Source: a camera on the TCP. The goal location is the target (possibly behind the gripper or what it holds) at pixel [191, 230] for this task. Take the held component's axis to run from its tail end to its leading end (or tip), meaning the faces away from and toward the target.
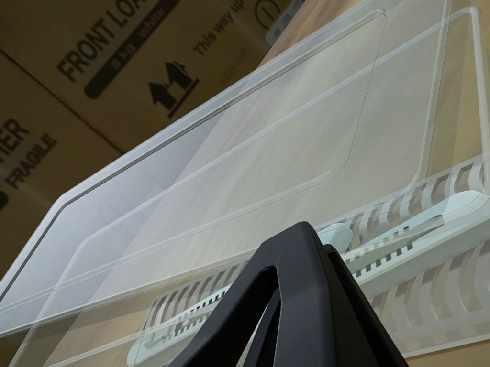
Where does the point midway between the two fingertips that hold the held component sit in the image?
(299, 245)

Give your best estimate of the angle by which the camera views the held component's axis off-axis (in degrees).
72°

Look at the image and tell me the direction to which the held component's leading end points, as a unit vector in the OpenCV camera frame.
[0.68, 0.62, 0.39]

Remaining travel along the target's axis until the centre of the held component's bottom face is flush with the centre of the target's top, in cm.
2.1 cm

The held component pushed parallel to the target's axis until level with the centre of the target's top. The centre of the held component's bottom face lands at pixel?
(192, 238)

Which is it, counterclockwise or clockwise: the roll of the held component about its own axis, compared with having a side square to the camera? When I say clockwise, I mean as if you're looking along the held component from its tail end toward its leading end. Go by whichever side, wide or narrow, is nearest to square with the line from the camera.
counterclockwise

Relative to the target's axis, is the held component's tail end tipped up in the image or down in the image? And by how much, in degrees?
down, 1°

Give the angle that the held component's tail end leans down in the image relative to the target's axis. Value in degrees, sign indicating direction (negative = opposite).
1

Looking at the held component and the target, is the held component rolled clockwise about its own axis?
yes

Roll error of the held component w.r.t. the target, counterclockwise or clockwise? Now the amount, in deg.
clockwise, 6°

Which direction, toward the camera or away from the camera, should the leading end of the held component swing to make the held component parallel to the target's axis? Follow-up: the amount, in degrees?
toward, 1°

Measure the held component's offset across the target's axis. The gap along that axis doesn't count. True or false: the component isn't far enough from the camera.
True
